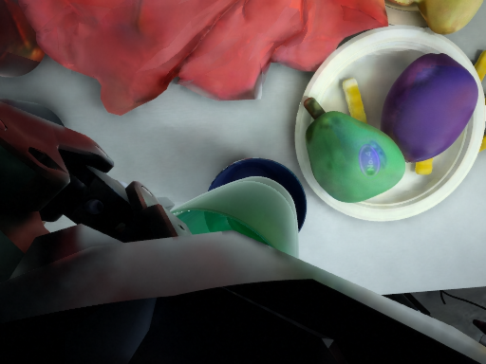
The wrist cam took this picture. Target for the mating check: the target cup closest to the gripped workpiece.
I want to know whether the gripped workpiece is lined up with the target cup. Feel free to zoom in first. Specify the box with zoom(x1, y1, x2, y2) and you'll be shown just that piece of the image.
zoom(170, 120, 340, 290)
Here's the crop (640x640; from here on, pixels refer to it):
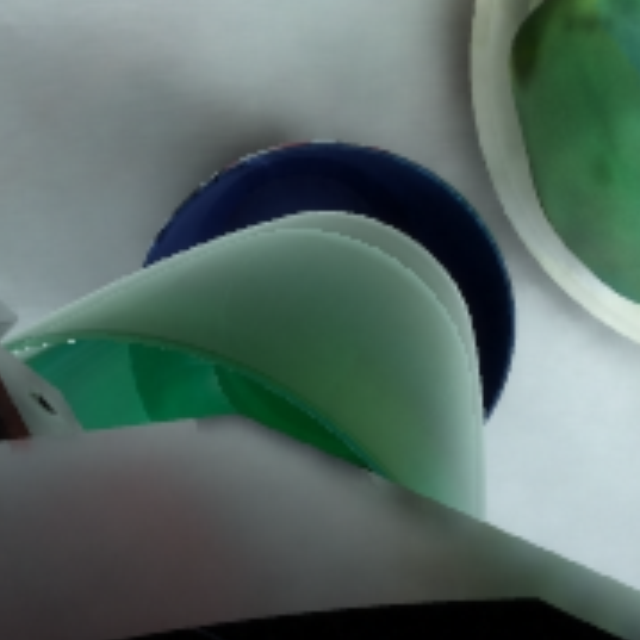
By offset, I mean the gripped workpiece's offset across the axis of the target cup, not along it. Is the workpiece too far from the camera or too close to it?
Too close to the camera, by 4.0 mm.
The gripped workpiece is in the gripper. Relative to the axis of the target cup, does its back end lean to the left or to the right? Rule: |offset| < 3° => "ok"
left
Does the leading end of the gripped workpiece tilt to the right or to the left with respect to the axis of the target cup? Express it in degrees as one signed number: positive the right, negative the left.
22
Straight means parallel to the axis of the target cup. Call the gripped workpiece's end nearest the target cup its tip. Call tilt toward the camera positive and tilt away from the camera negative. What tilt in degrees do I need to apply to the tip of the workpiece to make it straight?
-5°
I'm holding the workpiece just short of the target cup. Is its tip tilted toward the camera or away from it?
Toward the camera.
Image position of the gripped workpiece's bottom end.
(338, 337)
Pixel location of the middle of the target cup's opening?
(324, 335)
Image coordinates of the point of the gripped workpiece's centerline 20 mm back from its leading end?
(308, 388)
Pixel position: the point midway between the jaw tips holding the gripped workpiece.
(171, 565)
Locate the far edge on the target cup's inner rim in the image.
(372, 503)
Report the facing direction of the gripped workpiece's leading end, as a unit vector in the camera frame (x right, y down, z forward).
[0.31, -0.36, 0.88]
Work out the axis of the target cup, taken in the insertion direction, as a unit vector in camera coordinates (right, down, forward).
[-0.03, -0.20, 0.98]
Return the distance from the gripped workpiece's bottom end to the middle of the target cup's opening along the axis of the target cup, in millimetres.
16.6
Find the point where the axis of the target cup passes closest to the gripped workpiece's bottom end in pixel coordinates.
(330, 360)
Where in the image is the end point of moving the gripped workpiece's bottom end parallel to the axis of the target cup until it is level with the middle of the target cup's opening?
(331, 313)
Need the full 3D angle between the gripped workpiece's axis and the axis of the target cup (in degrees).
23
